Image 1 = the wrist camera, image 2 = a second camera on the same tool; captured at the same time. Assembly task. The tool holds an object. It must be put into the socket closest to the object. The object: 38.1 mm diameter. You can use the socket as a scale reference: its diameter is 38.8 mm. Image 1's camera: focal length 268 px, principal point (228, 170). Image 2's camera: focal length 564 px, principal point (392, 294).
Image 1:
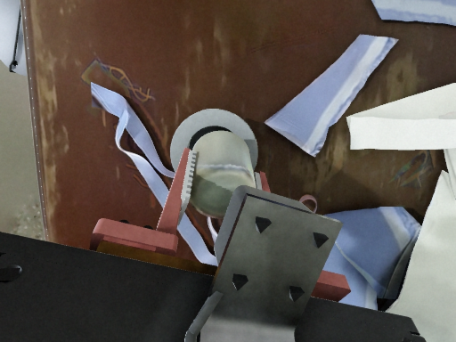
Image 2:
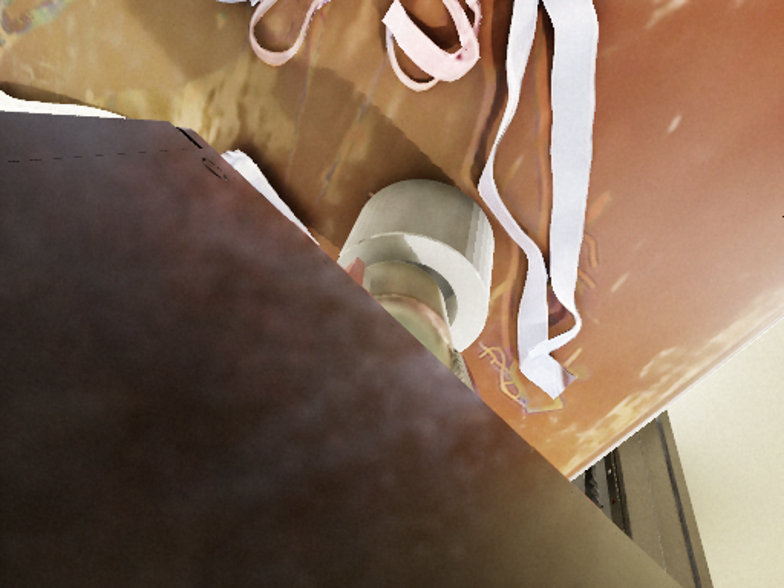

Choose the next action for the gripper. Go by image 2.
Swing the object's tail end 5 deg left and 20 deg away from the camera, pivoting on its leading end. Move the object 4 mm right and 1 mm away from the camera. Then push it straight in.
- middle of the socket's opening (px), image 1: (214, 154)
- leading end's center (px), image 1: (220, 155)
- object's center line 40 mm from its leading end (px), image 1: (221, 193)
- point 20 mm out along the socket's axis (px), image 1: (215, 159)
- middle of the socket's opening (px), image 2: (406, 303)
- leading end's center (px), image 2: (392, 310)
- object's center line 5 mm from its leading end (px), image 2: (392, 314)
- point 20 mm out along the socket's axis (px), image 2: (396, 337)
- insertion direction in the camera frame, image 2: [0.19, -0.58, 0.79]
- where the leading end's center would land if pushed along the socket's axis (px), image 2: (396, 299)
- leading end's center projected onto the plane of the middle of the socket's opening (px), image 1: (220, 153)
